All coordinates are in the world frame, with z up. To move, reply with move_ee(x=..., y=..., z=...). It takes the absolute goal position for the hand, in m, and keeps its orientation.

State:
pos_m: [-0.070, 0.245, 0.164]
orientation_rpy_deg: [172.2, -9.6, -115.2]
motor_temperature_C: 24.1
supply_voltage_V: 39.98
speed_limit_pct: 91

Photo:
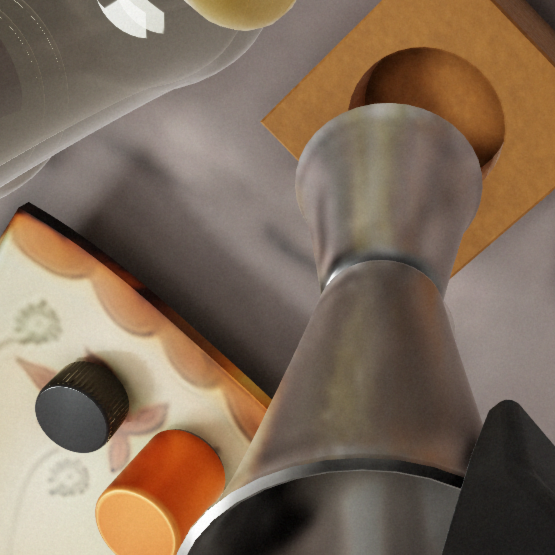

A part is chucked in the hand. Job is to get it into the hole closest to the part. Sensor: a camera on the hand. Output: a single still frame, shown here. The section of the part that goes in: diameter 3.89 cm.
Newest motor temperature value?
24.1 C
